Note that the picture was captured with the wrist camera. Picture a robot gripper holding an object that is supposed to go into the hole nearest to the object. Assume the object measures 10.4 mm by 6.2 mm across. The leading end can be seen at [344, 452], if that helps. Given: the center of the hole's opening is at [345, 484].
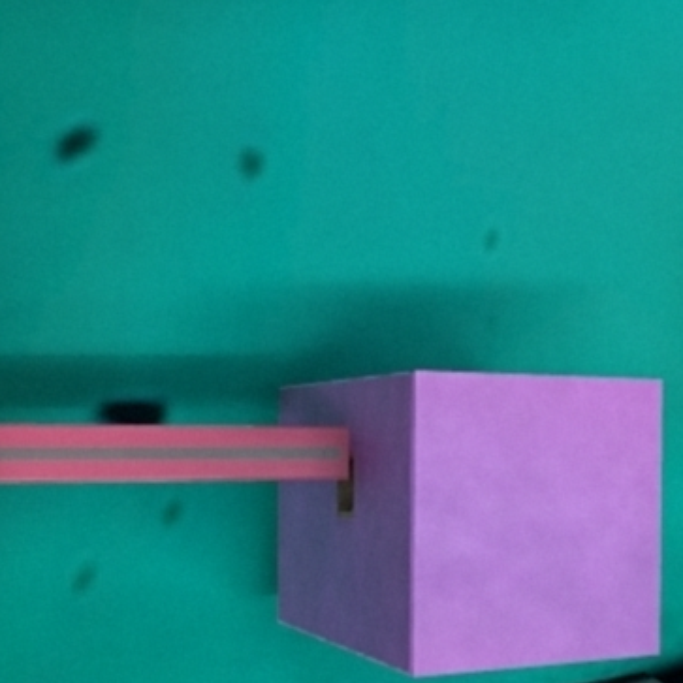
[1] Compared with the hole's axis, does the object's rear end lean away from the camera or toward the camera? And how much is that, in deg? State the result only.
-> Away, 3°

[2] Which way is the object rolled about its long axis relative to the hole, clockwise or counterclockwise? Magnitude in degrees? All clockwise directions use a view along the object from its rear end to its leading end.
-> Clockwise, 1°

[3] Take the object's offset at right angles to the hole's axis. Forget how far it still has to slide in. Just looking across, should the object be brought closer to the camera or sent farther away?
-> farther away

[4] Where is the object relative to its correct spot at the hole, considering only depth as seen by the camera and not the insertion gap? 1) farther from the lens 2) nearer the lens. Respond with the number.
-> 2

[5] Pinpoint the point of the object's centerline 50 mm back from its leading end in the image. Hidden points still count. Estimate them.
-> [93, 453]

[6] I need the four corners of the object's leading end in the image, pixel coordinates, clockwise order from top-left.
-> [339, 426], [350, 426], [350, 479], [339, 477]

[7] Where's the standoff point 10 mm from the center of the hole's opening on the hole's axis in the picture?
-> [300, 484]

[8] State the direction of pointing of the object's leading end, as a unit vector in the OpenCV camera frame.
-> [0.93, 0.00, 0.36]

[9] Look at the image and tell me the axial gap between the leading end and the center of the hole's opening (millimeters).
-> 1.3 mm

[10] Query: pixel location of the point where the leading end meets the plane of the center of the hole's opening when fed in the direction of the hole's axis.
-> [350, 452]

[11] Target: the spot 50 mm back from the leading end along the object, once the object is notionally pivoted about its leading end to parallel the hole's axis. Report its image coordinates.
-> [96, 451]
